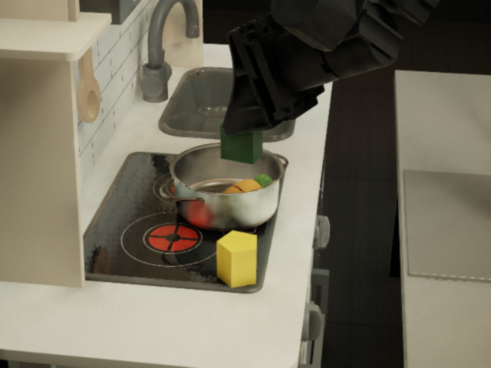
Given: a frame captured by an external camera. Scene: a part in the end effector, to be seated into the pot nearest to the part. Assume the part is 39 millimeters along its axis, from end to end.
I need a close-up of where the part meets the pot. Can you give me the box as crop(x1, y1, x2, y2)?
crop(90, 20, 350, 280)
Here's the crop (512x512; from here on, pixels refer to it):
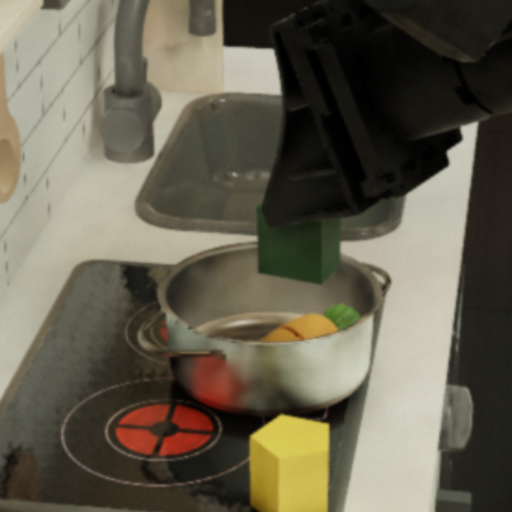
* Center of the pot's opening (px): (270, 289)
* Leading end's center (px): (299, 268)
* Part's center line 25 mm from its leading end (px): (299, 226)
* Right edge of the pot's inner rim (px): (376, 289)
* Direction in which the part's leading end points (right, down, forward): [0.01, 0.88, 0.47]
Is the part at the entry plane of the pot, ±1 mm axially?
No
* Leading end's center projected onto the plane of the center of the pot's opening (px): (299, 295)
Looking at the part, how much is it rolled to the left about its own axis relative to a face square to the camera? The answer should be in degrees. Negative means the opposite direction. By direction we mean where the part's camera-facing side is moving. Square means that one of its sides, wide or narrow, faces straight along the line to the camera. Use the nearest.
23
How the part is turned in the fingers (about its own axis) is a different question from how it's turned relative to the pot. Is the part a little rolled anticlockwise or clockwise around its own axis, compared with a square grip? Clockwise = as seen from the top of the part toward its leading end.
Anticlockwise
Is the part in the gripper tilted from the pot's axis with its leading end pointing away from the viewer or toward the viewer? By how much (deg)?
0 deg
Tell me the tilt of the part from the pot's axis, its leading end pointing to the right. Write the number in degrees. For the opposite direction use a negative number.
1
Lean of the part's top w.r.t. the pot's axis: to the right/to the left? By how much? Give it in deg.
Left, 1 deg
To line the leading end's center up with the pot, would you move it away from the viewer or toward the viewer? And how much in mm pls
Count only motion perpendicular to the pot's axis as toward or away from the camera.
Away, 7.4 mm
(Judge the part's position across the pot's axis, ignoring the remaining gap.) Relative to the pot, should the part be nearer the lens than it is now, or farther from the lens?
Farther
